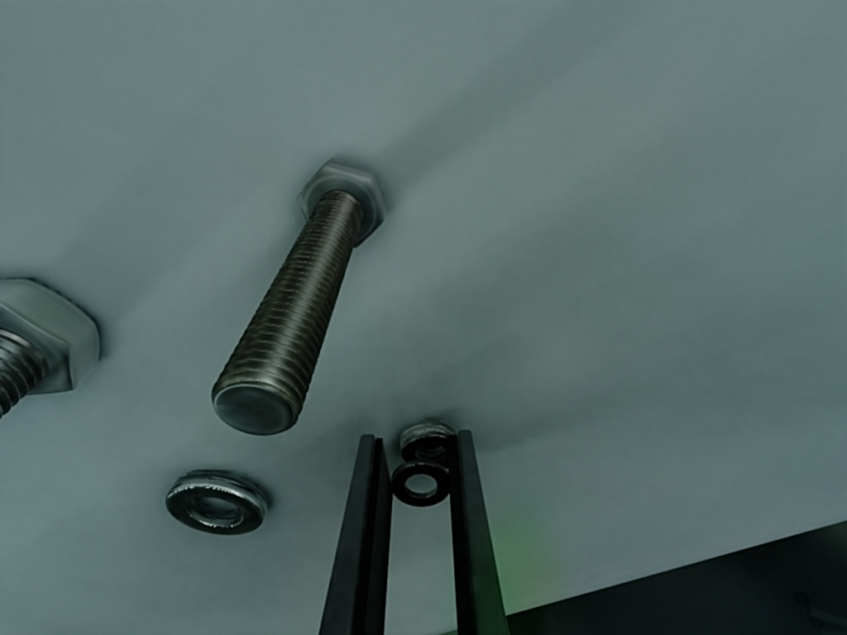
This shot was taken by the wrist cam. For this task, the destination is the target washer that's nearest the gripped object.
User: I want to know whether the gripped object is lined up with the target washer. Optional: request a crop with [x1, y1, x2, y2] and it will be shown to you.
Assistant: [360, 410, 500, 550]
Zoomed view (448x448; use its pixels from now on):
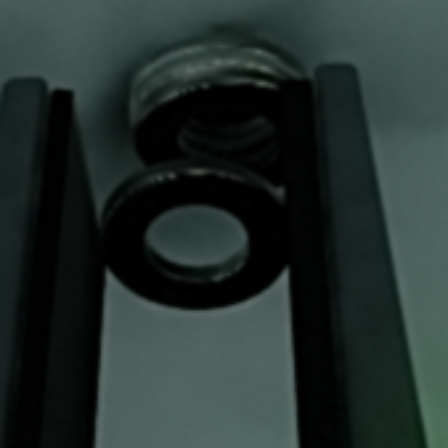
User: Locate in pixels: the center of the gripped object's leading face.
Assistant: (196, 228)
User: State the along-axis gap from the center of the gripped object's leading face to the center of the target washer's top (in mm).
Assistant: 5.1
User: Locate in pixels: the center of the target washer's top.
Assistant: (228, 142)
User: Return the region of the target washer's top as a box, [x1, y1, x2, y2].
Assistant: [132, 81, 325, 199]
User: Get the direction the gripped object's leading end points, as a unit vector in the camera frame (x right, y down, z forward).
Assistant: [0.01, -0.44, 0.90]
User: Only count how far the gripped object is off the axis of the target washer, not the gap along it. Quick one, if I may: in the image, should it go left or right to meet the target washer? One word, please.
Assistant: right
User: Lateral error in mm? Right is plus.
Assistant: -3.2 mm
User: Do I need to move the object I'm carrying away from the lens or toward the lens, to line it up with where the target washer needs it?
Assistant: I need to move it toward the lens.
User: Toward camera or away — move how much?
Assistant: 7.1 mm toward the camera.
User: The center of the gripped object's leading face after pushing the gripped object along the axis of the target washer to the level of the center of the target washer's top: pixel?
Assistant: (197, 183)
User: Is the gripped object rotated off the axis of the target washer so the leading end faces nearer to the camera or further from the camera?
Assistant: Further
